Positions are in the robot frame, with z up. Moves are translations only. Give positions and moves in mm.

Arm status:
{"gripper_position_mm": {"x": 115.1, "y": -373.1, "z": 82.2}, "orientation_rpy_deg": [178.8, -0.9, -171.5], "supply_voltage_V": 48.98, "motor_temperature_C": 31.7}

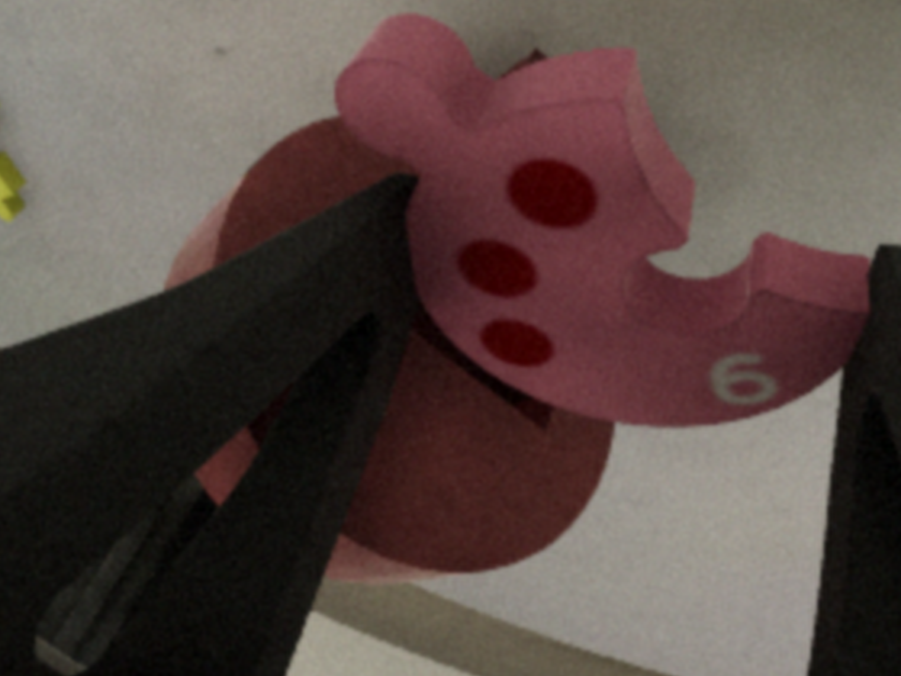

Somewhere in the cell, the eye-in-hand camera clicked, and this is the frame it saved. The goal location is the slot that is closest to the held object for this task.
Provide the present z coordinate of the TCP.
82.2

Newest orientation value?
[178.8, -0.9, -171.5]
